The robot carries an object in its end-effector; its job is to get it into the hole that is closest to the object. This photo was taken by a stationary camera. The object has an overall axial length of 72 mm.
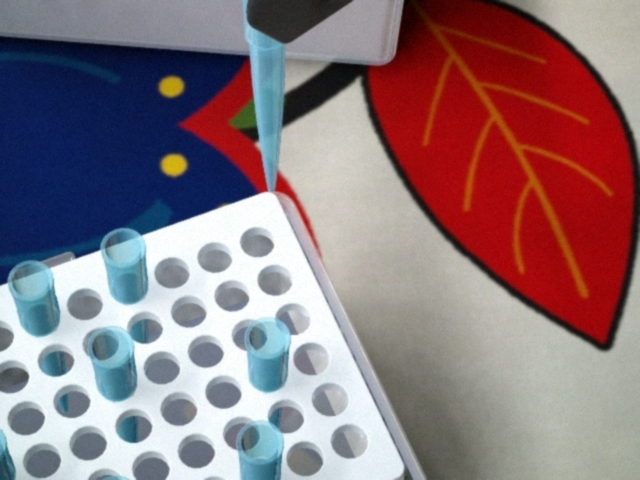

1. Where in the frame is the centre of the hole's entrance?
(257, 241)

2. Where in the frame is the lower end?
(271, 190)

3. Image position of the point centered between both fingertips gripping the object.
(255, 13)

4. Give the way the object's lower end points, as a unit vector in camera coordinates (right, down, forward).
[-0.01, 0.56, 0.83]

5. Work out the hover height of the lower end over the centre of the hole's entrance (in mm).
22.5 mm

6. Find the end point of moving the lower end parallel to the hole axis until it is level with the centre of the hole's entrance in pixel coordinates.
(271, 239)

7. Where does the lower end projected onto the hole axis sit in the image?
(257, 193)

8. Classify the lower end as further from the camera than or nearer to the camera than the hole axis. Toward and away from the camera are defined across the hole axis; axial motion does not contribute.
Further

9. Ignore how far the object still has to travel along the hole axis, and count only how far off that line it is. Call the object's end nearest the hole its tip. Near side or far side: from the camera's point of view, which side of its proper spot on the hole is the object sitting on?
Far side

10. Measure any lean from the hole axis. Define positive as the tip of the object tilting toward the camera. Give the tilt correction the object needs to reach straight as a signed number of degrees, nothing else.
-5.7

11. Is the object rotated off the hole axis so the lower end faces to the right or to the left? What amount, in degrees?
Right, 1.0 degrees

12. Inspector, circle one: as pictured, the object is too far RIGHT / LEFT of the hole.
Right

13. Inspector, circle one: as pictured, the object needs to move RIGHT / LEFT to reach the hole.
Left
